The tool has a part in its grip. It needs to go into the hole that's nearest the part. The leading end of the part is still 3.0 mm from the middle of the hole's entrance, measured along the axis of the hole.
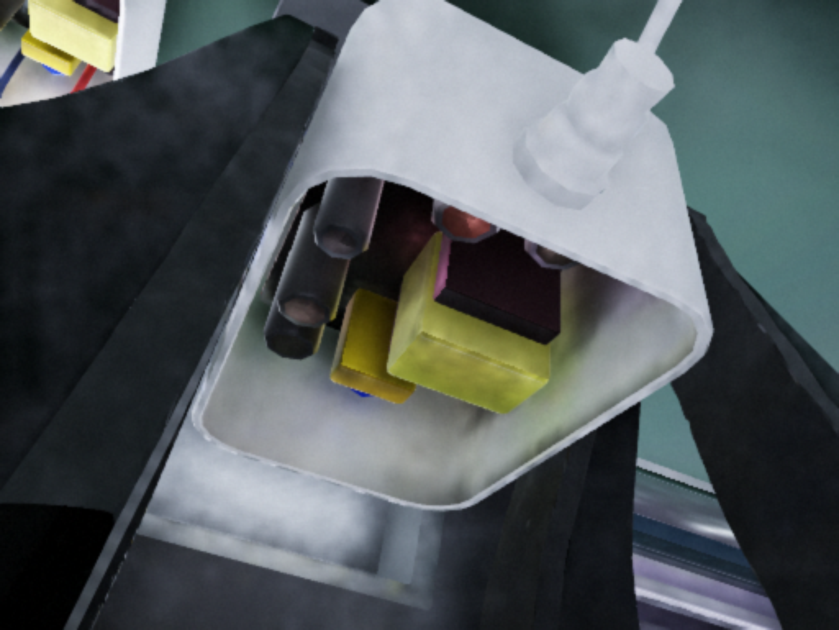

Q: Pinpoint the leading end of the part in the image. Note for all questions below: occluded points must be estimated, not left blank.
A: [343, 395]

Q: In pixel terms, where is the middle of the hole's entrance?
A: [304, 446]

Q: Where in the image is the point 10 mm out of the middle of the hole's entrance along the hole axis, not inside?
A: [324, 425]

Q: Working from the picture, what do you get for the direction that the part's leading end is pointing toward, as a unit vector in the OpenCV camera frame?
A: [-0.42, 0.51, 0.75]

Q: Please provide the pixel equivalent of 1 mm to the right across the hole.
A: 7.7

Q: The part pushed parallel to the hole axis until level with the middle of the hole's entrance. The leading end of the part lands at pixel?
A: [337, 402]

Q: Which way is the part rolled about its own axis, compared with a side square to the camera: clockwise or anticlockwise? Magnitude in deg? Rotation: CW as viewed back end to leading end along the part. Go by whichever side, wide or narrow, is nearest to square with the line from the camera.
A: Anticlockwise, 22°

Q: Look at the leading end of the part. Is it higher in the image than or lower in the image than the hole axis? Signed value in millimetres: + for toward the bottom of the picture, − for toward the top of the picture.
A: -6.4

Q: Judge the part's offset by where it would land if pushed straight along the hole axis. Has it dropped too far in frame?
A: No

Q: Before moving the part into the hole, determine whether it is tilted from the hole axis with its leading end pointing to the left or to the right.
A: Left

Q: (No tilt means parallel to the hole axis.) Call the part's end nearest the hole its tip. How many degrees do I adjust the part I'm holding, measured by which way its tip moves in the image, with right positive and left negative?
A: 3°

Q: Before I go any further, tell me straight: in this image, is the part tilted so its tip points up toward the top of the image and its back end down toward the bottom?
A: No

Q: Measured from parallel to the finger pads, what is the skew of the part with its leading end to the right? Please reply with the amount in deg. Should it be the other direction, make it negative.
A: 0

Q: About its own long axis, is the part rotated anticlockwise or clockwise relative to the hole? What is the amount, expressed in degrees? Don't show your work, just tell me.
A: 0°

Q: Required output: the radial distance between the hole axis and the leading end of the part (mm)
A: 7.5 mm

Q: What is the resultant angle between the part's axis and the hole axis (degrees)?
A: 8°
